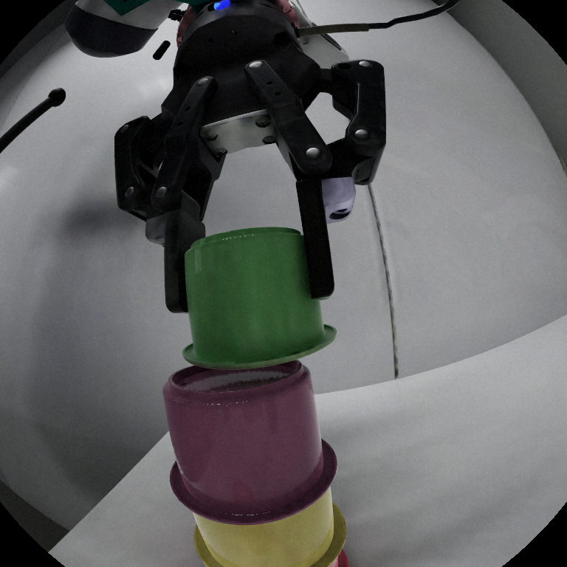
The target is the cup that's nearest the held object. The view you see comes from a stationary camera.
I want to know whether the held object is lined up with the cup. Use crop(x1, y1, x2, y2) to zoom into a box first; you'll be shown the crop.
crop(50, 210, 340, 500)
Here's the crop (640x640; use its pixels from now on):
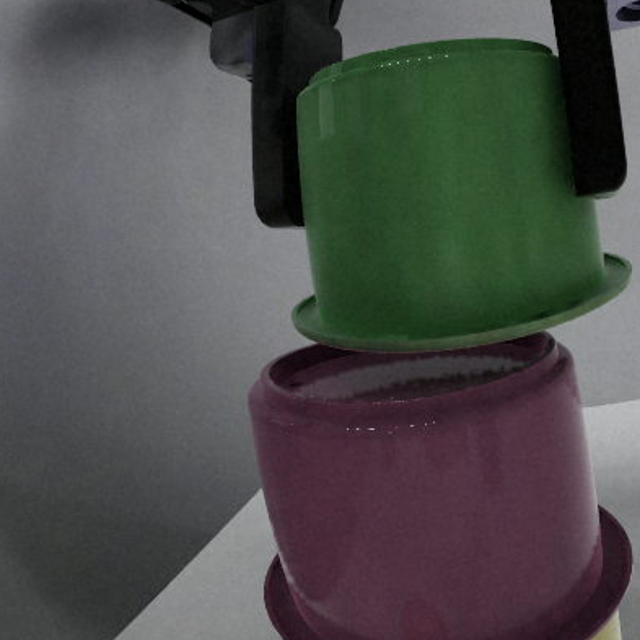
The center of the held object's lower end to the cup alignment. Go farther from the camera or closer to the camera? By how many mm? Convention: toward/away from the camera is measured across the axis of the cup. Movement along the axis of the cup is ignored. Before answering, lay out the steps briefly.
Leading end at (462, 296), cup at (406, 353)
Gap along the axis ≈ 5.7 mm
Pushed straight on, it lands at (466, 331)
Its miss has a component of 15.0 px farther from the camera
Scale that way ≈ 1.43 px/mm
Offset = 15.0 / 1.43 = 10.5 mm
Final answer: 10.5 mm closer
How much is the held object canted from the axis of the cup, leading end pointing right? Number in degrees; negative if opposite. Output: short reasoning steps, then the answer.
Leading end at (462, 296)
30 mm back along its center line: (436, 112)
If it were straight, that would be at (442, 113)
The difference has a component of 6.5 px left
At about 6.16 px/mm, that's 6.5 / 6.16 = 1.1 mm
Its rear end leans asin(1.1 / 30) = 2° that way, so its leading end points right
Final answer: 2
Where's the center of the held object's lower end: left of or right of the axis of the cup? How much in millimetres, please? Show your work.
Leading end at (462, 296), cup at (406, 353)
Gap along the axis ≈ 5.7 mm
Pushed straight on, it lands at (466, 331)
Its miss has a component of 62.1 px right
Scale that way ≈ 6.52 px/mm
Offset = 62.1 / 6.52 = 9.5 mm
Final answer: 9.5 mm right
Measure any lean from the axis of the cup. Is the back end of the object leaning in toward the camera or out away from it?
toward
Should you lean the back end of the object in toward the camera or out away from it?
away
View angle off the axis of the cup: 76°
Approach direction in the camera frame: [0.11, 0.99, -0.09]
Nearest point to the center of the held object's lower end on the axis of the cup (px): (401, 314)
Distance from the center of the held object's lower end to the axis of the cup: 14.1 mm
